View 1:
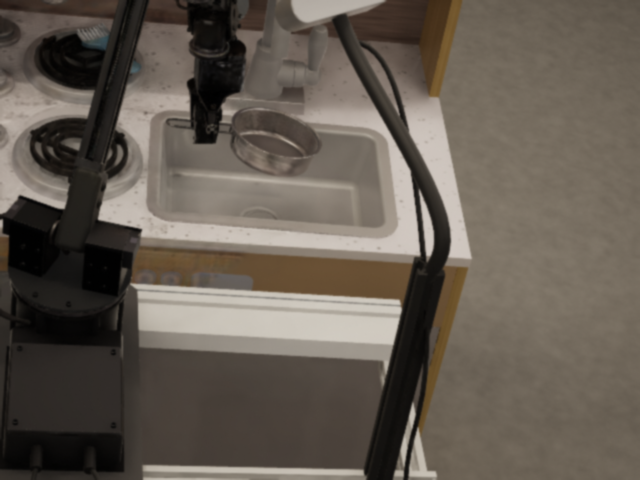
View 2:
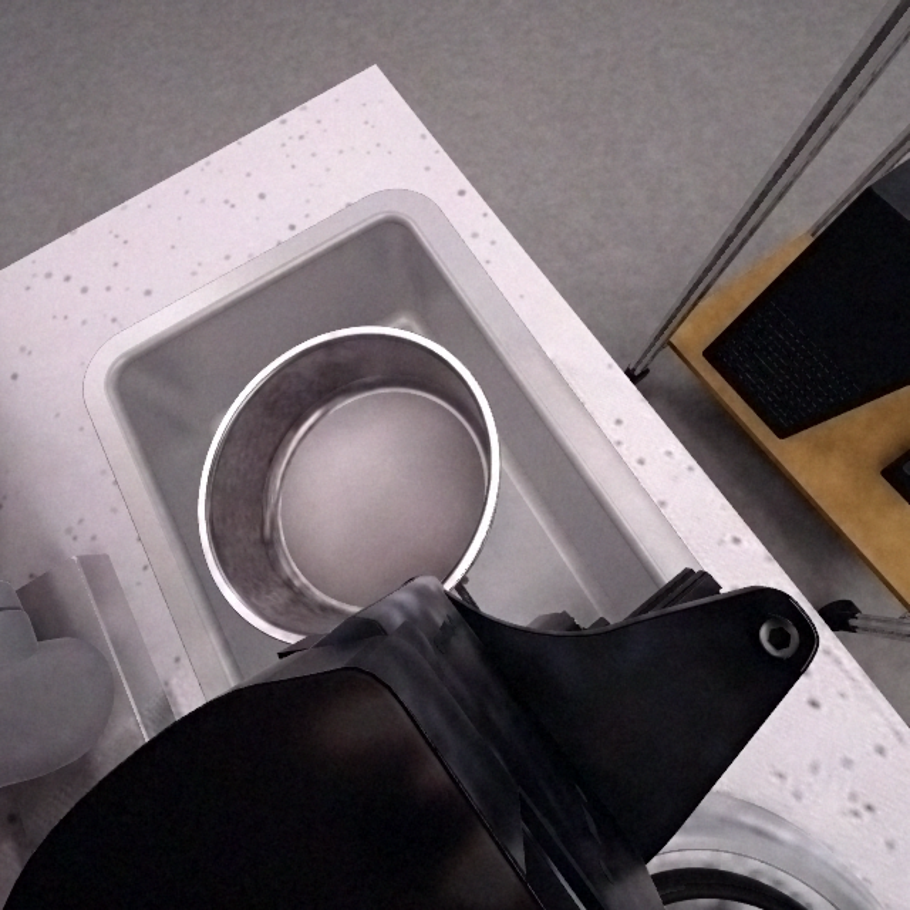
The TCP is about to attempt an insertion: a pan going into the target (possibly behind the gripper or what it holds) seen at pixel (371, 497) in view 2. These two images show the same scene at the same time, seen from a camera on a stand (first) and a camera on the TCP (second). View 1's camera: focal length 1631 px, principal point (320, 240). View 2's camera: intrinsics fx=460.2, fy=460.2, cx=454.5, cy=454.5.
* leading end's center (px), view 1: (269, 155)
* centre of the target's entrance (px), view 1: (271, 170)
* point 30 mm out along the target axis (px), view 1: (275, 148)
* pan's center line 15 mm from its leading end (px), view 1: (273, 143)
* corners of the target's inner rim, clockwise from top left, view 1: (162, 115), (375, 134), (387, 228), (158, 210)
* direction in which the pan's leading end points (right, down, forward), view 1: [-0.29, 0.81, 0.51]
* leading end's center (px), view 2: (378, 492)
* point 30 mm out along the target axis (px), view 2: (350, 484)
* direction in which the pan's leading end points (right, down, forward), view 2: [0.26, 0.29, 0.92]
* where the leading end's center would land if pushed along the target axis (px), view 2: (392, 502)
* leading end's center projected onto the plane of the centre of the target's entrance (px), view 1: (266, 174)
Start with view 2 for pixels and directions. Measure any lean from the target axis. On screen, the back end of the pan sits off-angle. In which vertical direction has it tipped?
Up
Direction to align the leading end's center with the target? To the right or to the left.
left
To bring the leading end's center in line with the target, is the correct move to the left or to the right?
left
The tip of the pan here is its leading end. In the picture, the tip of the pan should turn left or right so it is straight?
left
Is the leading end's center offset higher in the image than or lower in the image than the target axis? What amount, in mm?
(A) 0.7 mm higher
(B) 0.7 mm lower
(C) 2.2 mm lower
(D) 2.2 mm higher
C
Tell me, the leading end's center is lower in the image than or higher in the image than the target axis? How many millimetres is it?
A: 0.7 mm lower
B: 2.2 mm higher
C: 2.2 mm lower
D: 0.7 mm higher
C
